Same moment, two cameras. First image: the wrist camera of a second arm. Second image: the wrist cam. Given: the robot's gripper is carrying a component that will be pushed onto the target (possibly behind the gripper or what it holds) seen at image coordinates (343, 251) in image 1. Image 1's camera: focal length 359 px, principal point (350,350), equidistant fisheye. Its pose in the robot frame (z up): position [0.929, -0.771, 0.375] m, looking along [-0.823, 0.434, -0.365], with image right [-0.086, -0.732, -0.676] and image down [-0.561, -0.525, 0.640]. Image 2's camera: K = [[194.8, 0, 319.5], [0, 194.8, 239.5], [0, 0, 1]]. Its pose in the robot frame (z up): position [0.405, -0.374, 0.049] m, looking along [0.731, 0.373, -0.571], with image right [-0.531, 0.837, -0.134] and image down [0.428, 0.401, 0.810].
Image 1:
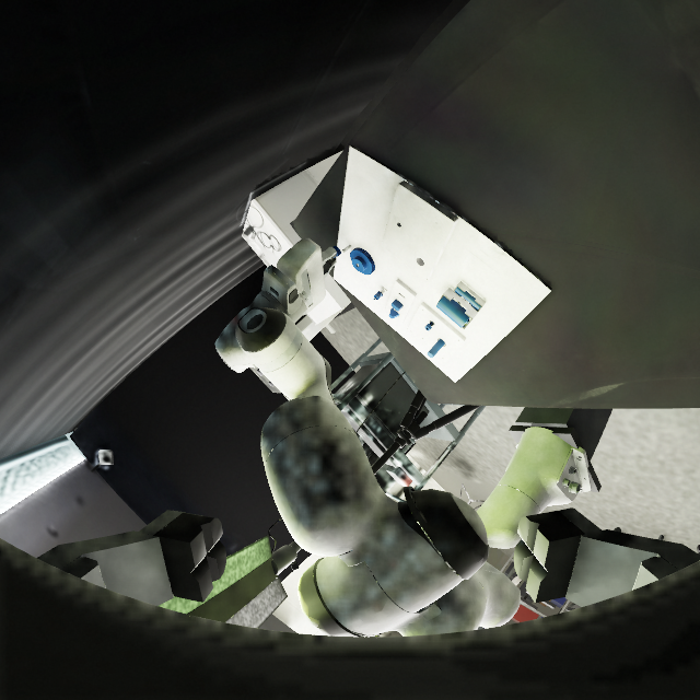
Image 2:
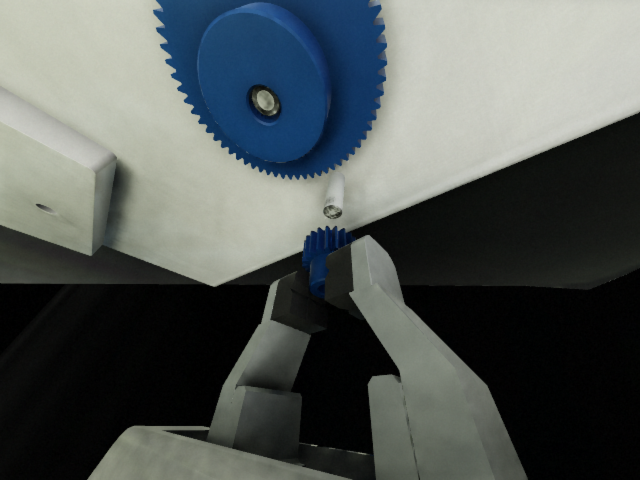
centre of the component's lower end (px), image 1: (337,249)
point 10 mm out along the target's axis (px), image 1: (339,253)
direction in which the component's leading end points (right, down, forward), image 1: [0.68, -0.70, 0.23]
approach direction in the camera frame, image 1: [0.68, -0.64, 0.37]
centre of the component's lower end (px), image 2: (330,244)
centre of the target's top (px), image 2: (332,213)
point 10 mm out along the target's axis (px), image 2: (329,232)
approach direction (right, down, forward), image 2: [0.13, -0.81, 0.57]
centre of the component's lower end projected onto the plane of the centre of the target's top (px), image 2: (332,227)
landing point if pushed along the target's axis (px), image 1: (340,247)
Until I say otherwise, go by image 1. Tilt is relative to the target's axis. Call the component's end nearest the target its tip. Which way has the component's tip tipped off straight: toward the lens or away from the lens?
Toward the lens, by 7°.
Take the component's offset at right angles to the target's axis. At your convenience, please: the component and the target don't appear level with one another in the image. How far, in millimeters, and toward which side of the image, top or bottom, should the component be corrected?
Toward the bottom, 9.1 mm
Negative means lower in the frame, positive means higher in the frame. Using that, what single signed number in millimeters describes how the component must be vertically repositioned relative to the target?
-9.1 mm
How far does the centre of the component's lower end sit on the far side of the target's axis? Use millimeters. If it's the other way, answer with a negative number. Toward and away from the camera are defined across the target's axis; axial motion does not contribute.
-2.0
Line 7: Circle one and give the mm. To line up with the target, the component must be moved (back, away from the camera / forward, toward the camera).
Back, away from the camera, 2.0 mm
